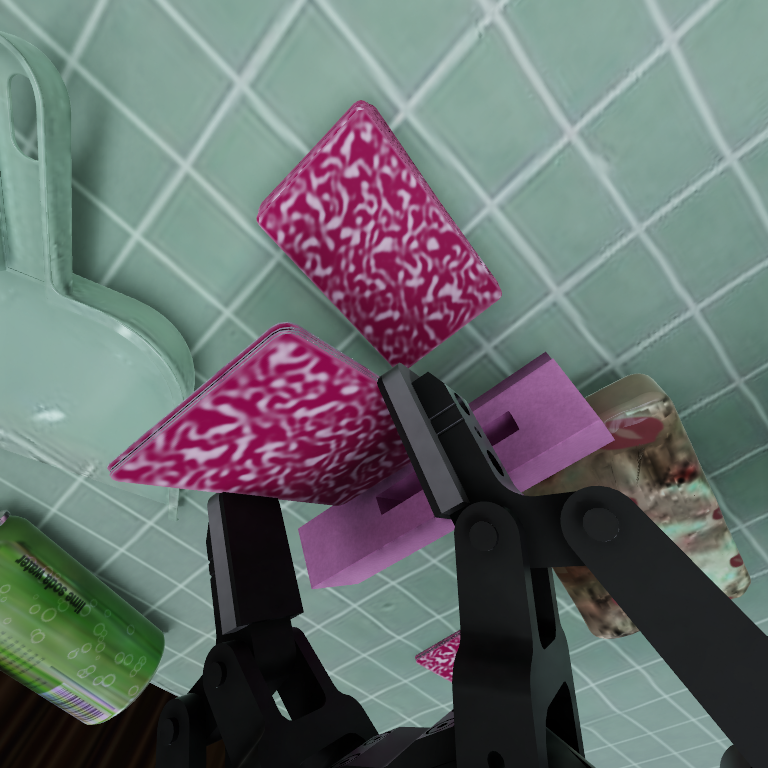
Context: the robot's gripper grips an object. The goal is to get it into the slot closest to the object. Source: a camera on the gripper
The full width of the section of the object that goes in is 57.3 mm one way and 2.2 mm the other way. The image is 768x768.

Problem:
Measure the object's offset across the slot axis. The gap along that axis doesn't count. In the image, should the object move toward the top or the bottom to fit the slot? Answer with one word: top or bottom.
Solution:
top

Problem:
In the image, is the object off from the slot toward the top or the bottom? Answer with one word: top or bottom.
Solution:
bottom

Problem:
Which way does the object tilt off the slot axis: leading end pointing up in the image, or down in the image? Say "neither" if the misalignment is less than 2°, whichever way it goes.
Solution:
neither
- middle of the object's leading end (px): (397, 468)
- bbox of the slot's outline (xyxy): [375, 410, 520, 515]

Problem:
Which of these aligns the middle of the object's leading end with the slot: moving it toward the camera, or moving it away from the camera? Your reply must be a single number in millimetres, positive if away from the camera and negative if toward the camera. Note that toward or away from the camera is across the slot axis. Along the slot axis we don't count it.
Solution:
-13.8

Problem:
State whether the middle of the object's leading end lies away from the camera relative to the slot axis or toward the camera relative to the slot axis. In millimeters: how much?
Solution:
away, 13.8 mm
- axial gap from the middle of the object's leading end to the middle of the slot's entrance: 7.0 mm

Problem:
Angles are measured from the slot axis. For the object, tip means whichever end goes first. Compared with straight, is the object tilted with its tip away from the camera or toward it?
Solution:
It's tilted with its tip away from the camera.

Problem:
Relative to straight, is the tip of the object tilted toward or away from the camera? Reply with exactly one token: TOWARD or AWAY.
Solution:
AWAY
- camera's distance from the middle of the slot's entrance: 15.4 cm
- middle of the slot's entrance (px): (441, 465)
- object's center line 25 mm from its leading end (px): (360, 457)
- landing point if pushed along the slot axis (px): (407, 470)

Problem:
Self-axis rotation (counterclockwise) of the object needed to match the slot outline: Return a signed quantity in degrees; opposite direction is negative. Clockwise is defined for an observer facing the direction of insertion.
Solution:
+0.2
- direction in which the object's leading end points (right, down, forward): [0.52, 0.31, 0.80]
